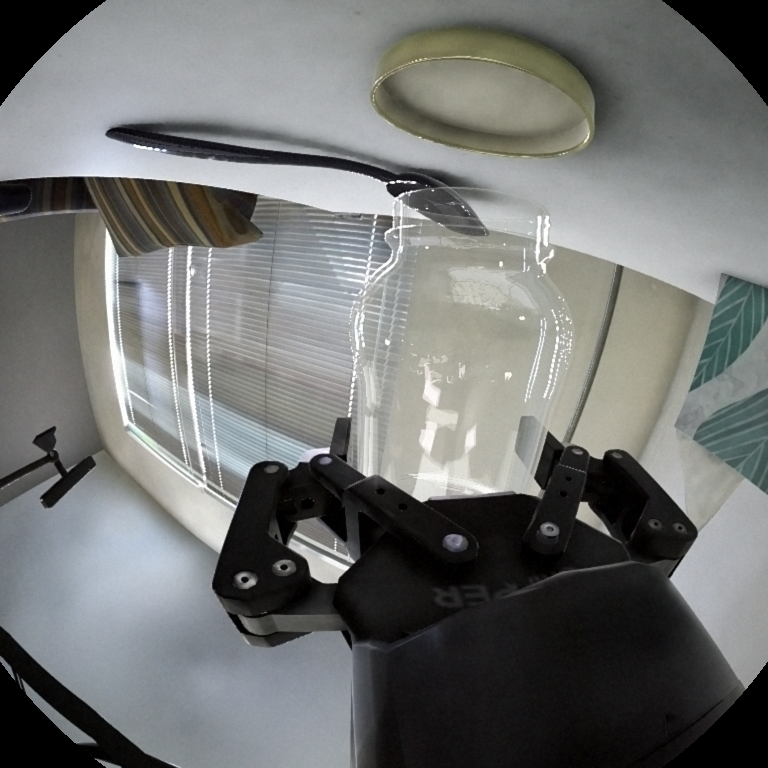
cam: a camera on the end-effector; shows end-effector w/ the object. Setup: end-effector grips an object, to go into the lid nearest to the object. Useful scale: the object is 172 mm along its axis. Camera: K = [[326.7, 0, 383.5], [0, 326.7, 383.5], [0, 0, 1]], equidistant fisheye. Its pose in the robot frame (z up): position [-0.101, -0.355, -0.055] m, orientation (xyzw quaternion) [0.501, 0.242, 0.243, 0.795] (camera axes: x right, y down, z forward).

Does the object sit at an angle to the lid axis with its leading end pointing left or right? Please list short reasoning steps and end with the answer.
Leading end at (472, 205)
50 mm back along its center line: (463, 333)
If it were straight, that would be at (449, 330)
The difference has a component of 14.2 px right
At about 2.53 px/mm, that's 14.2 / 2.53 = 5.6 mm
Its tail end leans asin(5.6 / 50) = 6° that way, so its leading end points left
So: left
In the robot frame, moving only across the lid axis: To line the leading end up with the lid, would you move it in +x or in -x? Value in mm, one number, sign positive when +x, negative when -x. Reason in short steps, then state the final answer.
Move right ≈ -0.8 mm, along [0.61, 0.79, 0.00]
Move away from the camera ≈ -30.4 mm, along [0.79, -0.61, 0.00]
x: -0.8 × 0.61 + -30.4 × 0.79 = -24.5 mm
So: -24.5
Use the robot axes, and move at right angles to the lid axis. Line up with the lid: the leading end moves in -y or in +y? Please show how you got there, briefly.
Move right ≈ -0.8 mm, along [0.61, 0.79, 0.00]
Move away from the camera ≈ -30.4 mm, along [0.79, -0.61, 0.00]
y: -0.8 × 0.79 + -30.4 × -0.61 = 17.9 mm
So: +y
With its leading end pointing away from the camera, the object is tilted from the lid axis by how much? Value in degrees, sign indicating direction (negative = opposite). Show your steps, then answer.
If it were straight, the object would be seen about 79° from end-on
It's seen about 78° from end-on
Its tail end leans 79 - 78 = 1° towards the camera, so its leading end points away from the camera
So: 1
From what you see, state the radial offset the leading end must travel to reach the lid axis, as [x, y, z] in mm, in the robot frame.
[-24.6, 17.8, 0.0]
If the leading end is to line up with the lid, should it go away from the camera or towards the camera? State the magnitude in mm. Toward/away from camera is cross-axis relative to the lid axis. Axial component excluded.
towards, 30.4 mm
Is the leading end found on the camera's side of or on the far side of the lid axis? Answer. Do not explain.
far side
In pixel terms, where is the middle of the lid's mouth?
(481, 118)
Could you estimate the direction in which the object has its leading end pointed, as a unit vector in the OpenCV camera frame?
[0.04, -0.94, -0.35]
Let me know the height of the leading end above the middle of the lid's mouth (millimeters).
23.3 mm
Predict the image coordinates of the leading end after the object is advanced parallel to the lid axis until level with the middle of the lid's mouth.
(479, 151)
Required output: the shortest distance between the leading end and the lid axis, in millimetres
30.4 mm
